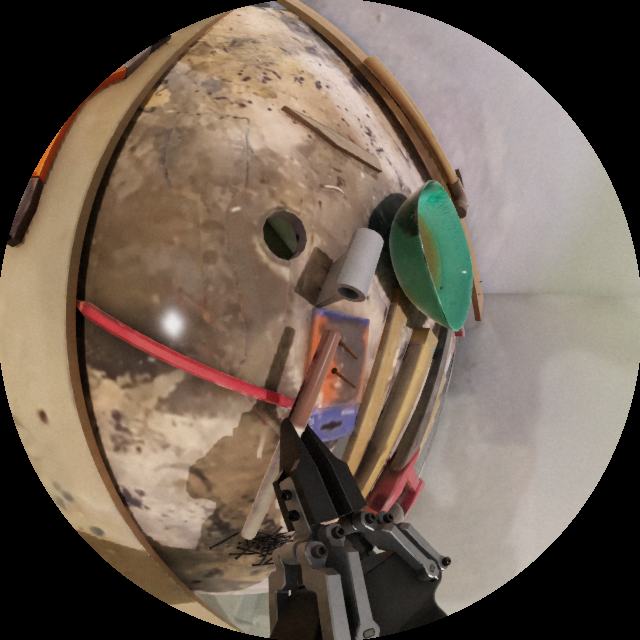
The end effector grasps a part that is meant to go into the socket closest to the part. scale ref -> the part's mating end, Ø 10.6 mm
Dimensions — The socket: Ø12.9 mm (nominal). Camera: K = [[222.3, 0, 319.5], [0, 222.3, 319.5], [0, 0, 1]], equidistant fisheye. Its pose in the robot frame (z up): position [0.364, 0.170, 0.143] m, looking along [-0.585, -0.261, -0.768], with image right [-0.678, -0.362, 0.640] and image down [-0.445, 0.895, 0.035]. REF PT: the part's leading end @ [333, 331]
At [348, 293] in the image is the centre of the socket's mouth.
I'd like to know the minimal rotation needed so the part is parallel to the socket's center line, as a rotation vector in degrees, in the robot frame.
[5, 0, -4]
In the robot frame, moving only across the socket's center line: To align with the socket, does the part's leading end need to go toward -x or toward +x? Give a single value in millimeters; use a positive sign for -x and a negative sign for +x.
0
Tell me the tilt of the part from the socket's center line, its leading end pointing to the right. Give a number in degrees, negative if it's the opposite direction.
0
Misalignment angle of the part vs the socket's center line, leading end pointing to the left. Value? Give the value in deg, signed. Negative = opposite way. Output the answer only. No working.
0
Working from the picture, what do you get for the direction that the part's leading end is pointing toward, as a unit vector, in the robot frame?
[0.07, -0.99, 0.08]
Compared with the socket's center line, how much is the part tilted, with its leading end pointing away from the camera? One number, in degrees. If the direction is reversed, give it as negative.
-6
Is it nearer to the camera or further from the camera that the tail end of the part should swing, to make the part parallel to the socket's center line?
nearer
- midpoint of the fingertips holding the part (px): [291, 417]
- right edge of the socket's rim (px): [358, 297]
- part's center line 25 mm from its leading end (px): [316, 373]
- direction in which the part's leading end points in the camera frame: [0.37, -0.92, 0.16]
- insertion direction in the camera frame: [0.36, -0.89, 0.26]
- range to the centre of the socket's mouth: 13.1 cm
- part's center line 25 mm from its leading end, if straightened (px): [316, 374]
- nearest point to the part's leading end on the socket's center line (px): [333, 331]
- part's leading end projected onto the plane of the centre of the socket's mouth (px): [347, 293]
